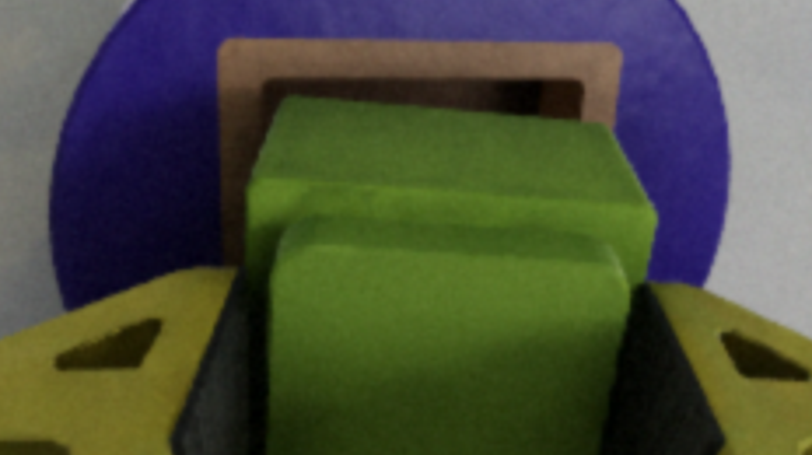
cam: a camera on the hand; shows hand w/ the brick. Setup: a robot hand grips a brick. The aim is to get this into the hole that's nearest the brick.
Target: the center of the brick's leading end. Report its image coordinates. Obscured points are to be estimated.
(434, 255)
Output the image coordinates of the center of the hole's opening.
(423, 227)
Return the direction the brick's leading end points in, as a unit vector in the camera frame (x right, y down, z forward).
[-0.10, -0.36, 0.93]
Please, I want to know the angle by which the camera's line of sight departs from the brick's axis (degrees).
28.9°
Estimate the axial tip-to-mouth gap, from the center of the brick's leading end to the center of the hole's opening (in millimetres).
6 mm
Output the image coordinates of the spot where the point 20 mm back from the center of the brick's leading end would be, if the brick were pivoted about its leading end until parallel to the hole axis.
(479, 366)
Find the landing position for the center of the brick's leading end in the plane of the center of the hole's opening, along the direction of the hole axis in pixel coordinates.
(423, 229)
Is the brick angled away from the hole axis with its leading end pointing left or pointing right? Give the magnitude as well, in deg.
right, 9.3°
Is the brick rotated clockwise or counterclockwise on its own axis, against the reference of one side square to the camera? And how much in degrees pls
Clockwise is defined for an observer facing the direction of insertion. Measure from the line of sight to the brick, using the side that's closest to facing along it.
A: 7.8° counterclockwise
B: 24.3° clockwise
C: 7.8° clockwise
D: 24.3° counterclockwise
C
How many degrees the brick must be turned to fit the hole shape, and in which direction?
2.6° counterclockwise
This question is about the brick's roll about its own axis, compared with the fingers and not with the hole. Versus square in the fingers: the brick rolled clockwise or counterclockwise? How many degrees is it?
clockwise, 1.2°
